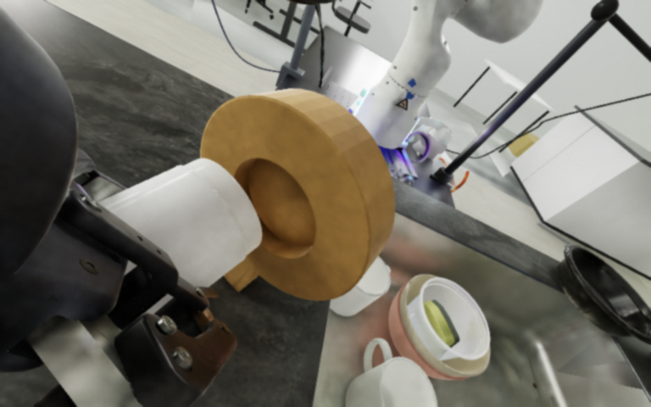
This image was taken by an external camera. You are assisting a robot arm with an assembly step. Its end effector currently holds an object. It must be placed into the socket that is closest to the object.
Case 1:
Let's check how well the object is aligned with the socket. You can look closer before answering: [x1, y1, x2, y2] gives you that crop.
[90, 30, 360, 300]
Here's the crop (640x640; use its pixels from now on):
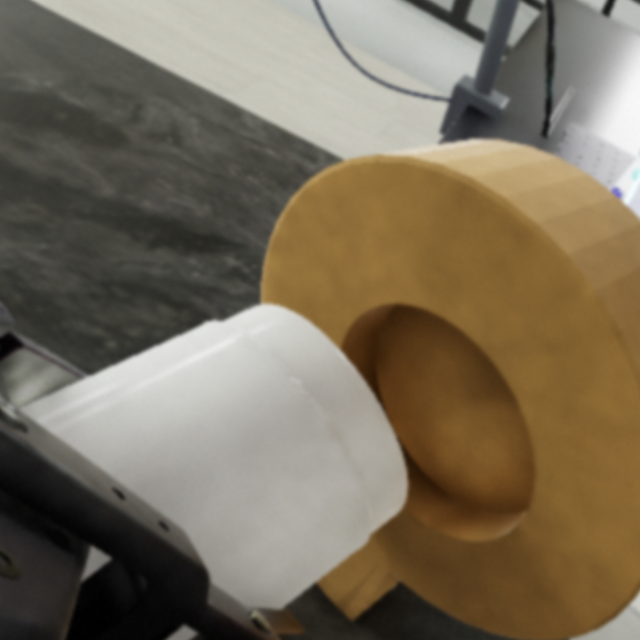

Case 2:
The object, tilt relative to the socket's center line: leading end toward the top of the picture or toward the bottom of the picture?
up

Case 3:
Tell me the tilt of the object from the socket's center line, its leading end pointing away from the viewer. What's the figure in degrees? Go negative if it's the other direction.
-11

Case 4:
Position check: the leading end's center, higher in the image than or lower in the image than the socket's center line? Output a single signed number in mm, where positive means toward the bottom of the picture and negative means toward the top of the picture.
-17.2

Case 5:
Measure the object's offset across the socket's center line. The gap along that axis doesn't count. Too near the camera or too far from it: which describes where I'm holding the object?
Too far from it.

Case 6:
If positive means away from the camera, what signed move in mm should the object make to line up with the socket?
-22.1 mm
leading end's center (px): [330, 412]
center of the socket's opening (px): [428, 429]
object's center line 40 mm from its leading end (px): [193, 495]
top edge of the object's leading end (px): [259, 309]
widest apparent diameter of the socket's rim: 262 px
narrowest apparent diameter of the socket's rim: 161 px
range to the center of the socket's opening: 18.1 cm
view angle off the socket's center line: 53°
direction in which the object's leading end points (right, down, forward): [0.63, -0.51, 0.58]
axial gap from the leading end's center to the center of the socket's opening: 9.4 mm
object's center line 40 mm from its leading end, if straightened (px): [194, 481]
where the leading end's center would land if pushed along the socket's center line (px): [356, 399]
